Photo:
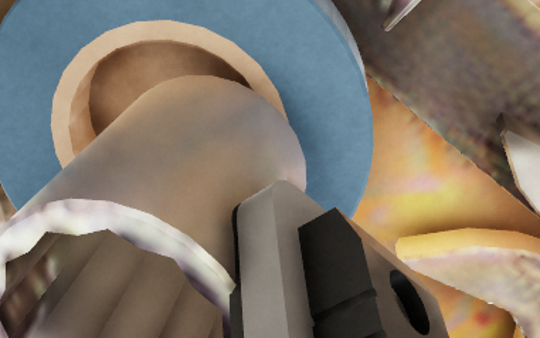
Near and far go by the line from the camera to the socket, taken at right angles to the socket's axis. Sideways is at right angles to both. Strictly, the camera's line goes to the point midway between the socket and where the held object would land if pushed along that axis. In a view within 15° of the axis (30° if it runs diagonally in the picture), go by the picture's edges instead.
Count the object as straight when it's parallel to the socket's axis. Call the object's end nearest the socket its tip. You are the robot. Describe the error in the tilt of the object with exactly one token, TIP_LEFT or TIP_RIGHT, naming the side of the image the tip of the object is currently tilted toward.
TIP_RIGHT
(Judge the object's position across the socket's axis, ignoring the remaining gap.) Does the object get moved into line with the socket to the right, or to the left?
left
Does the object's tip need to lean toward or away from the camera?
It needs to lean away from the camera.
